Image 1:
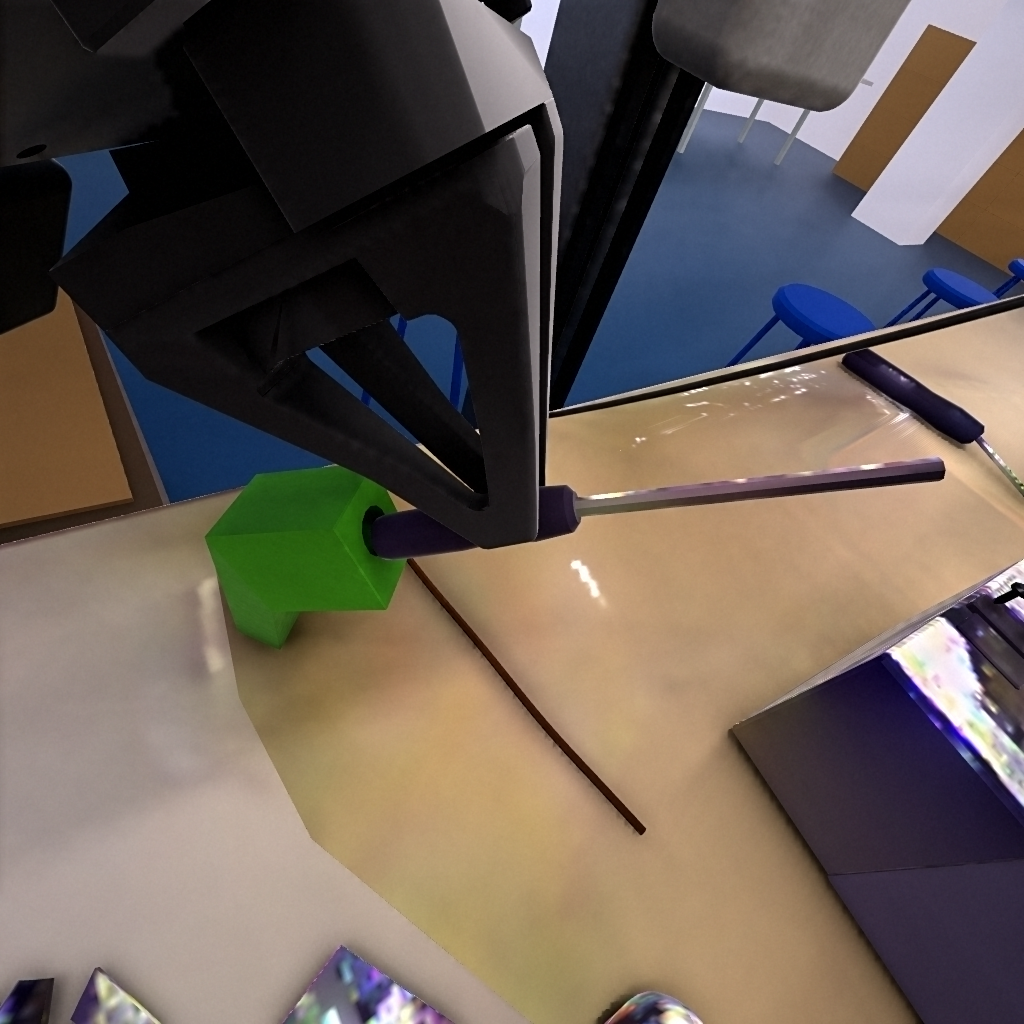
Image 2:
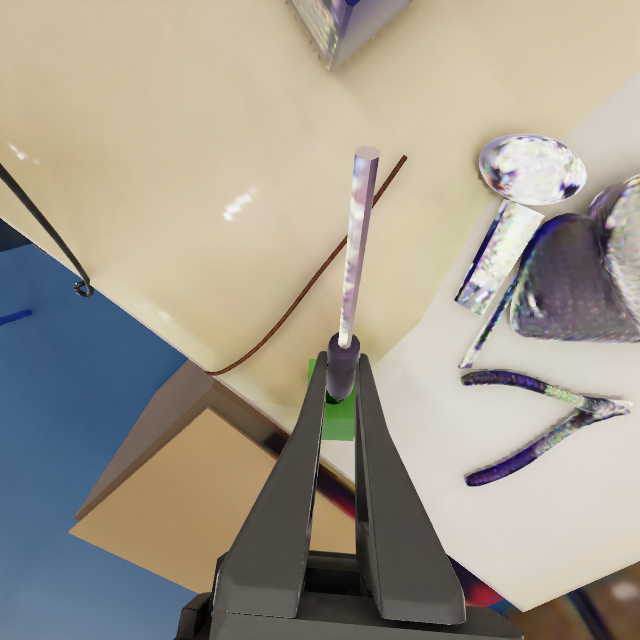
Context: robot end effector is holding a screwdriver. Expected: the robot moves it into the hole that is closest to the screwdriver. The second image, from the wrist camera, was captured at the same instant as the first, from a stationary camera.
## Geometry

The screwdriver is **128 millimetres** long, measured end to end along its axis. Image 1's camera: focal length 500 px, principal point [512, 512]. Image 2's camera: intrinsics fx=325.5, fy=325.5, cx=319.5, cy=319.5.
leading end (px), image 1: [379, 538]
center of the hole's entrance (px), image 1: [376, 530]
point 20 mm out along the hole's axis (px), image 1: [441, 526]
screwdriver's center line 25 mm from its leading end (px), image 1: [461, 527]
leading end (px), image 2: [339, 389]
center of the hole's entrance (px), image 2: [333, 391]
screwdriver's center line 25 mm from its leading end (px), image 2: [341, 371]
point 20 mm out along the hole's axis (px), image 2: [334, 374]
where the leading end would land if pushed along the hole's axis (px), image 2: [339, 391]
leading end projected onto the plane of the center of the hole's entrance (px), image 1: [372, 539]
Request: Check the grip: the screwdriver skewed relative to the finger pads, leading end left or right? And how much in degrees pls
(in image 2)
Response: 0 deg
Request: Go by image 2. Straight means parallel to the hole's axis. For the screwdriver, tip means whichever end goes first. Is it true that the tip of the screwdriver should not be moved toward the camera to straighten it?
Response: No
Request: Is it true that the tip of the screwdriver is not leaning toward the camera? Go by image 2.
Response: Yes
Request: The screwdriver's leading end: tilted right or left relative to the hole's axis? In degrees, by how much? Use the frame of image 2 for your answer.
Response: 0 deg
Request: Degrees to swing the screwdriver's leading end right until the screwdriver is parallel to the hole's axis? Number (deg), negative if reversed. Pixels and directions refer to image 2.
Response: 0
